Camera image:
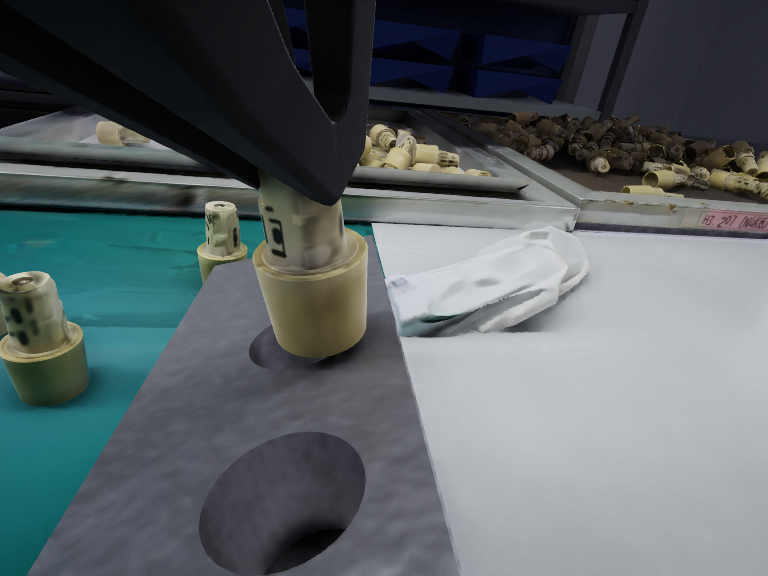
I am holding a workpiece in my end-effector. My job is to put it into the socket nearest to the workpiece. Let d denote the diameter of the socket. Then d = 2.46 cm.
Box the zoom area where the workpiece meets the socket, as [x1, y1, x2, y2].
[140, 120, 470, 450]
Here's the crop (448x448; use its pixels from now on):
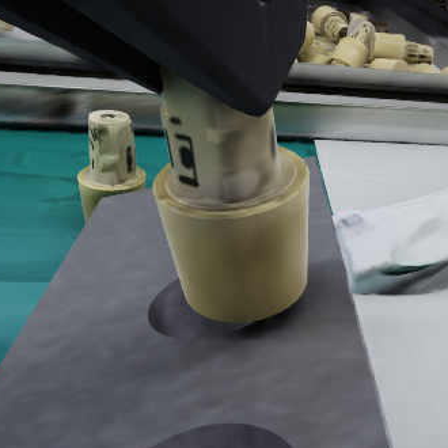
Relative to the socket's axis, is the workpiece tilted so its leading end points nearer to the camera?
no
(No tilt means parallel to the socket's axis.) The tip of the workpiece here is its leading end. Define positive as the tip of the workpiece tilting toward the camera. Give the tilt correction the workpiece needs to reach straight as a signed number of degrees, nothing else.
9
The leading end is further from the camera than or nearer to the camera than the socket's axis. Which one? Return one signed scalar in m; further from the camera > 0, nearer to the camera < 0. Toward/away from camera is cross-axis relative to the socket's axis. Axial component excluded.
-0.0058
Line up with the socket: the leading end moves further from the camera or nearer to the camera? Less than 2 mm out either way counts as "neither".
further
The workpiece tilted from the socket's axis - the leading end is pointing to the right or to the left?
left
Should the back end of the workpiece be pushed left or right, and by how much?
Left, 5°
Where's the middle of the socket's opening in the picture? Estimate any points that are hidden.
(218, 295)
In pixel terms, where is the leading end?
(246, 282)
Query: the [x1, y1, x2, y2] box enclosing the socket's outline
[147, 259, 288, 339]
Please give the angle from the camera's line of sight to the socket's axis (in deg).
61
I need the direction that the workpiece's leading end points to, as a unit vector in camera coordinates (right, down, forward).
[0.03, 0.84, 0.55]
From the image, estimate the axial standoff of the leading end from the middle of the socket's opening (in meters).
0.0041
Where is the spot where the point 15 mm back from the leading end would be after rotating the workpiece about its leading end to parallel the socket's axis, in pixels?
(223, 197)
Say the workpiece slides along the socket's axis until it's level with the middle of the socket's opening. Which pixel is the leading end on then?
(251, 303)
